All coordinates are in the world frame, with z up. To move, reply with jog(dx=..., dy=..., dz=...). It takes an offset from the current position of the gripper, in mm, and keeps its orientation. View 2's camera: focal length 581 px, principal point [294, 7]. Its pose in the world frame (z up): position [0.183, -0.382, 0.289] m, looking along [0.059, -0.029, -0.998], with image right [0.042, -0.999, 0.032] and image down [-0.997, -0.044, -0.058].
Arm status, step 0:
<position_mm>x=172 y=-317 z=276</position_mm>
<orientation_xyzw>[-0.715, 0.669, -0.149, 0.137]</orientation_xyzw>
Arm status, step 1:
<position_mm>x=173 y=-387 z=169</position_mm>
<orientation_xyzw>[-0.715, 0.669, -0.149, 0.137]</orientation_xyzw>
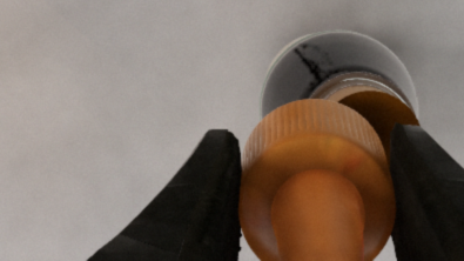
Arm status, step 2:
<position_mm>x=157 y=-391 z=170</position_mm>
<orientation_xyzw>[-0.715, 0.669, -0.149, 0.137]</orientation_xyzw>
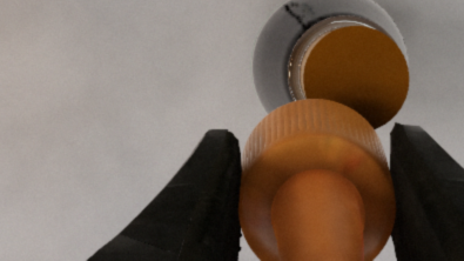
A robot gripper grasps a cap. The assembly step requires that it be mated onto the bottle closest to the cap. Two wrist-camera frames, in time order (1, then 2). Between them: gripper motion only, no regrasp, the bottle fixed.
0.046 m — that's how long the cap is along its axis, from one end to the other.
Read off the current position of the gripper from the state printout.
x=157 y=-391 z=170
